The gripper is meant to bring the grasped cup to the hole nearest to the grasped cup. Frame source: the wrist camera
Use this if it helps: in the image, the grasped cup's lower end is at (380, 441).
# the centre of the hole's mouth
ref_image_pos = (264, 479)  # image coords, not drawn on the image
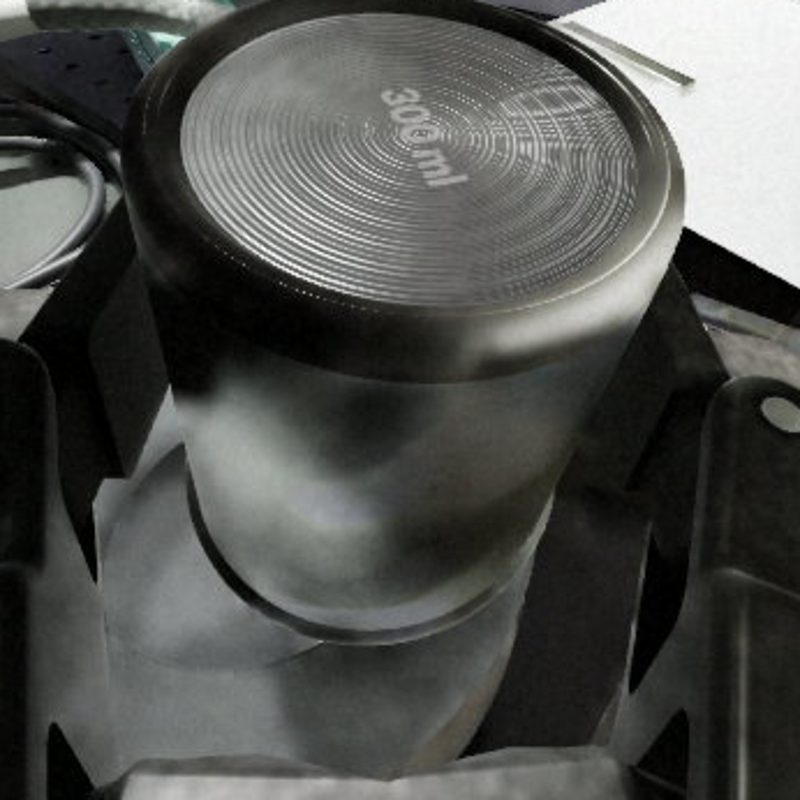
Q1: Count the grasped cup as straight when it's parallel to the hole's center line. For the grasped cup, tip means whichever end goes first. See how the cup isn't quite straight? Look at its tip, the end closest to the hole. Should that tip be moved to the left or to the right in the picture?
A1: Right

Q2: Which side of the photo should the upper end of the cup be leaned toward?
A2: The left.

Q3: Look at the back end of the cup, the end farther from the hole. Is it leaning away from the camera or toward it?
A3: Toward it

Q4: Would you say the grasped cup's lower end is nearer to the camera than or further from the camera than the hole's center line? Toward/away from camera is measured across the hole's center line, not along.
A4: Nearer

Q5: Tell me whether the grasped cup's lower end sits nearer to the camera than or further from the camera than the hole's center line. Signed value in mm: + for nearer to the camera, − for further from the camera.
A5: 9.9

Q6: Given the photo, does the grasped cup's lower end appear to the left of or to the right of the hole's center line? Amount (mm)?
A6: Right, 21.5 mm

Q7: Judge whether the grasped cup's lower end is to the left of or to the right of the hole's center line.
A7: Right

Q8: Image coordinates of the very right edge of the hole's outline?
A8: (428, 443)

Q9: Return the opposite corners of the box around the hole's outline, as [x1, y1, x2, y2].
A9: [74, 353, 432, 669]

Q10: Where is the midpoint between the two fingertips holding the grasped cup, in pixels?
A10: (401, 211)

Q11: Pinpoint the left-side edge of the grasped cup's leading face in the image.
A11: (185, 478)

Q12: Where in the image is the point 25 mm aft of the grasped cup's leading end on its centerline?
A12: (390, 363)

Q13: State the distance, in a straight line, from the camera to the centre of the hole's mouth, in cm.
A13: 14.3 cm

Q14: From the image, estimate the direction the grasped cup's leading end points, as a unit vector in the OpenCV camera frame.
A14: [-0.16, 0.68, 0.72]
